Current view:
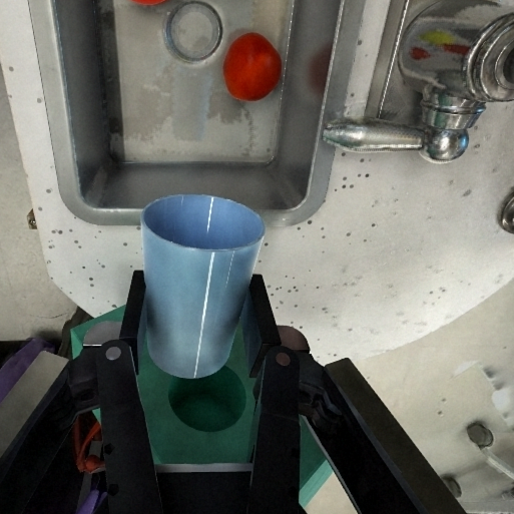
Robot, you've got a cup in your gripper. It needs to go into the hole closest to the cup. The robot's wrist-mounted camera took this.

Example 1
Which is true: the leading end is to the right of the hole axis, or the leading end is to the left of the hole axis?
left
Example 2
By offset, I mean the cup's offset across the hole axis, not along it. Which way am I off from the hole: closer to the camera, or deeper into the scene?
Closer to the camera.
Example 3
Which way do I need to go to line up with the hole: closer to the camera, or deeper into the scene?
Deeper into the scene.
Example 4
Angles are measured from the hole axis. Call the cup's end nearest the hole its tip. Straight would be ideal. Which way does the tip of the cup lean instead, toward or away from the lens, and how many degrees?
Toward the lens, 4°
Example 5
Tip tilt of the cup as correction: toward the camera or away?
As correction, the tip should be tilted 4° away from the camera.
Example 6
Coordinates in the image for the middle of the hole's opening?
(207, 392)
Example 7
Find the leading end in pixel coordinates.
(188, 345)
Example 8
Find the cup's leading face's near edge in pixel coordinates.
(182, 379)
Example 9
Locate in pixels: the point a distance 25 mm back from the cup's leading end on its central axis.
(193, 302)
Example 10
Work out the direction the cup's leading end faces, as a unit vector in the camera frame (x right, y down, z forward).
[-0.11, 0.90, 0.41]
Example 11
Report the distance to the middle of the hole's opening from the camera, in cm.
23.2 cm
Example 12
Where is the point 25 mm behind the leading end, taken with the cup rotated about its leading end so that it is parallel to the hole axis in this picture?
(194, 304)
